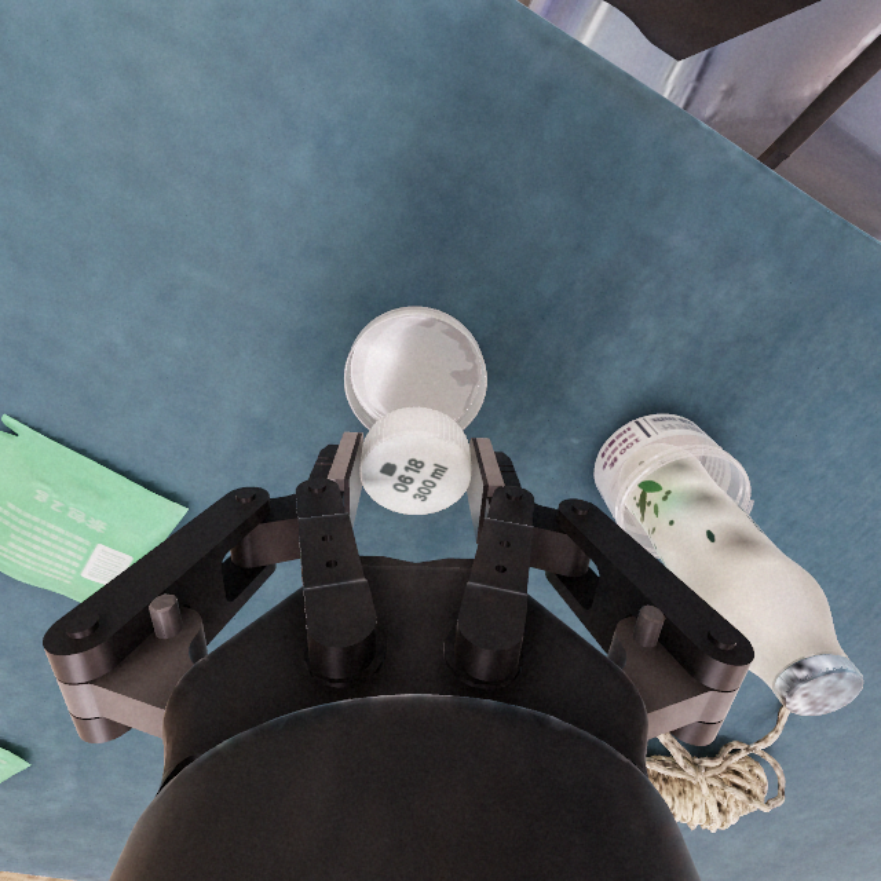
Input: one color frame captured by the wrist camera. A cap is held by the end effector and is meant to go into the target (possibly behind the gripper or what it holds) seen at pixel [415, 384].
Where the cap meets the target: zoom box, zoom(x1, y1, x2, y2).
zoom(220, 270, 510, 560)
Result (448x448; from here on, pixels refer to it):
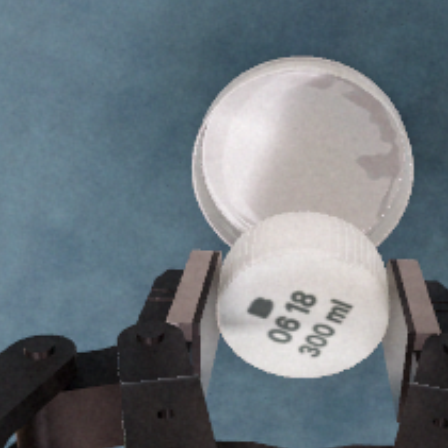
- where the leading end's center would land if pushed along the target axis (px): (304, 227)
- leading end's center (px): (304, 274)
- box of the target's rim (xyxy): [195, 70, 409, 269]
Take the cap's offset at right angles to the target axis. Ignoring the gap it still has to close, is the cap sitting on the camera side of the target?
No
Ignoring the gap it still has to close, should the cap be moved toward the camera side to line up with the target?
Yes
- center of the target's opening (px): (303, 176)
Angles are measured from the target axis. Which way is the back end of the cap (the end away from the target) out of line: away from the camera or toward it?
Away from the camera
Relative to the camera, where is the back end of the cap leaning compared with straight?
Away from the camera
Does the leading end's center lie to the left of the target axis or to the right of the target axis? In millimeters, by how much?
0.7 mm right
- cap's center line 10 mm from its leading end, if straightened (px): (304, 295)
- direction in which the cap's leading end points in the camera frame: [-0.02, -0.62, 0.79]
